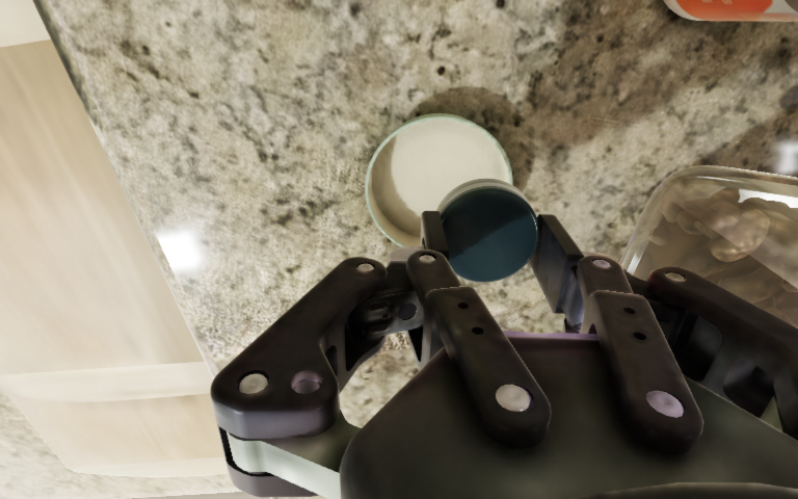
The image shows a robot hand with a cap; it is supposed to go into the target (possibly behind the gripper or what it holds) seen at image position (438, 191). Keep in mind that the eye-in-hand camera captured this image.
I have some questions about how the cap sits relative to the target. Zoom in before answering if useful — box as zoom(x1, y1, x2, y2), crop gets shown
zoom(310, 30, 620, 340)
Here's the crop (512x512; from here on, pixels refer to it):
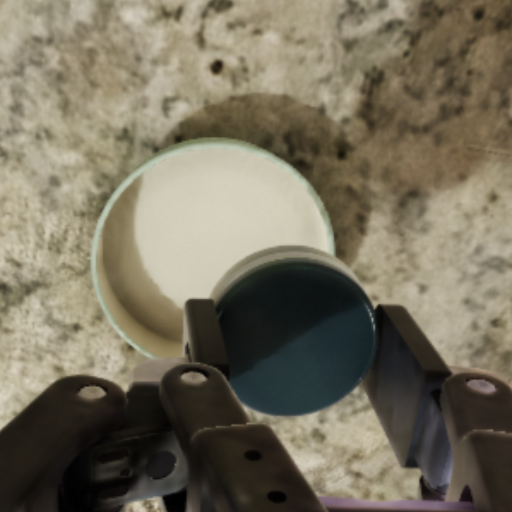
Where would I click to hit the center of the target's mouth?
(211, 267)
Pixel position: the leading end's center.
(284, 322)
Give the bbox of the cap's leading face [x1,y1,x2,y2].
[203, 244, 367, 392]
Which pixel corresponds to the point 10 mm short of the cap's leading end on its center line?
(290, 339)
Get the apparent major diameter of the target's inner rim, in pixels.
234 px
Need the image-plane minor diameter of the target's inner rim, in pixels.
218 px
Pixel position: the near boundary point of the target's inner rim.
(182, 152)
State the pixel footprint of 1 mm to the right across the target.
3.3
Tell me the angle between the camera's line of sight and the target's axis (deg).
21.0 degrees
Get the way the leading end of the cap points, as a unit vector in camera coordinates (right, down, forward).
[0.05, -0.47, 0.88]
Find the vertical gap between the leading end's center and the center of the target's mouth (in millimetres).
40.7 mm
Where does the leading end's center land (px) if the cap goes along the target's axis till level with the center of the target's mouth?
(265, 264)
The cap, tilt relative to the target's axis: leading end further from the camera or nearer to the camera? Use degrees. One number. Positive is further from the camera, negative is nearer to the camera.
1.0
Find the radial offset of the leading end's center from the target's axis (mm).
15.9 mm
